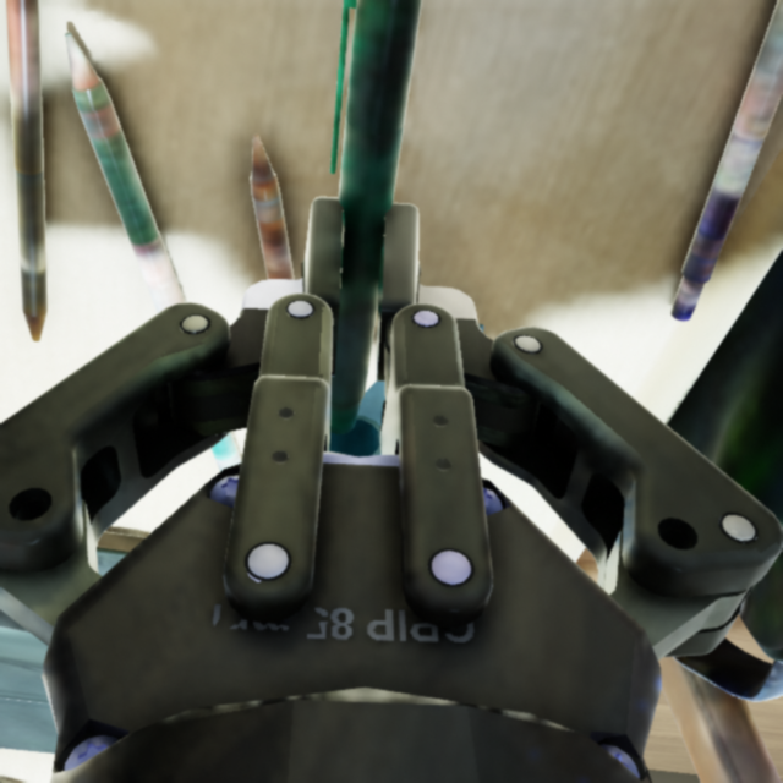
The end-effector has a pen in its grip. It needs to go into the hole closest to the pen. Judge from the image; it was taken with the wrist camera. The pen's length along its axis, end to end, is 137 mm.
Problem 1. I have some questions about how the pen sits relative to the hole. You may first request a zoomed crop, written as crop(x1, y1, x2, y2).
crop(220, 320, 430, 530)
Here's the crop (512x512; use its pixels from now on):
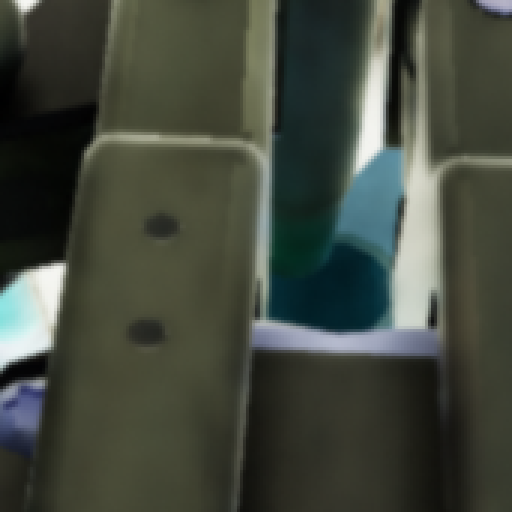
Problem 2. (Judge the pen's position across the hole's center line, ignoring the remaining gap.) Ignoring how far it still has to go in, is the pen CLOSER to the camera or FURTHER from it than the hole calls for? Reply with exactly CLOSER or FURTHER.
FURTHER
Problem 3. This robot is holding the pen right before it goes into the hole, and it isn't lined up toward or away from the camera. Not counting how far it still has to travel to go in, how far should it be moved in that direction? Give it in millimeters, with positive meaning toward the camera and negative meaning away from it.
+4.1 mm
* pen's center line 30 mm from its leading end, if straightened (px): [271, 49]
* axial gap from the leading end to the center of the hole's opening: 3.5 mm
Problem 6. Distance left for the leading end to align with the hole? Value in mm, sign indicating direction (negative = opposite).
-2.4
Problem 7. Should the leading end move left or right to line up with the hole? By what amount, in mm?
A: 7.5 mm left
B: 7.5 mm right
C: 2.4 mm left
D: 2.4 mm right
D
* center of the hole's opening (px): [317, 293]
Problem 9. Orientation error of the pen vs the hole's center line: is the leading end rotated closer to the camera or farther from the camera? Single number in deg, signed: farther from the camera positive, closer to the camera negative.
6
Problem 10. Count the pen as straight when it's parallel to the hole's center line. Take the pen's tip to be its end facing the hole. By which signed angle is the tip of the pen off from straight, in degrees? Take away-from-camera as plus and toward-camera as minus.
+6°
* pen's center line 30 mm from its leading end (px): [313, 67]
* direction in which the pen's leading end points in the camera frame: [-0.12, 0.66, 0.74]
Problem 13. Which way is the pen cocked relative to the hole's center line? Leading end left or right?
left
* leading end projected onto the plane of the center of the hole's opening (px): [294, 270]
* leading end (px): [292, 249]
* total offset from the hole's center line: 4.7 mm
